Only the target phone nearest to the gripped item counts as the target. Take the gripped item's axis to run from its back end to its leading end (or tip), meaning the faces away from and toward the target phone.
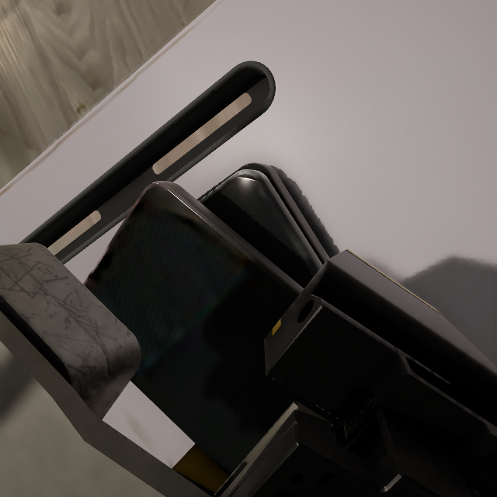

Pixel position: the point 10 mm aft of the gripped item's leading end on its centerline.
(257, 385)
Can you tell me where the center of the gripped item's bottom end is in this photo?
(266, 376)
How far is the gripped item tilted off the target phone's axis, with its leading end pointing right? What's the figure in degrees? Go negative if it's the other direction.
-1.0
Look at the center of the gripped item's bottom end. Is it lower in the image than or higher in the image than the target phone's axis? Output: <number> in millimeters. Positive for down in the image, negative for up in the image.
-1
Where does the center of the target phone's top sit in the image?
(280, 366)
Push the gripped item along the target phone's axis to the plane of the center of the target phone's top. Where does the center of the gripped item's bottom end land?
(279, 364)
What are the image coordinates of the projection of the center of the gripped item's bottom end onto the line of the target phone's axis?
(267, 378)
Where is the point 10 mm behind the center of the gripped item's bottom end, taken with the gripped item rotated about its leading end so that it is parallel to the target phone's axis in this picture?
(256, 385)
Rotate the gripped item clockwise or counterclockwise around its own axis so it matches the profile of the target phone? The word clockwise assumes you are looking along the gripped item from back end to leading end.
Clockwise
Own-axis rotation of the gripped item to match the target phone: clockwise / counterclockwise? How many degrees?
Clockwise, 19.1 degrees
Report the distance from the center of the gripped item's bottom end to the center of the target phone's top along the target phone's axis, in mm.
15 mm
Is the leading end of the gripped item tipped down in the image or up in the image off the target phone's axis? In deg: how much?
Up, 0.1 degrees
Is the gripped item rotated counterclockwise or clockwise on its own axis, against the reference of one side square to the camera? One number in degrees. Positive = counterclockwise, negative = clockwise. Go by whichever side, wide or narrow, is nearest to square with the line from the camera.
4.8
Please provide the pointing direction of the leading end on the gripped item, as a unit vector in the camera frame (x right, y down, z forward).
[0.35, -0.10, 0.93]
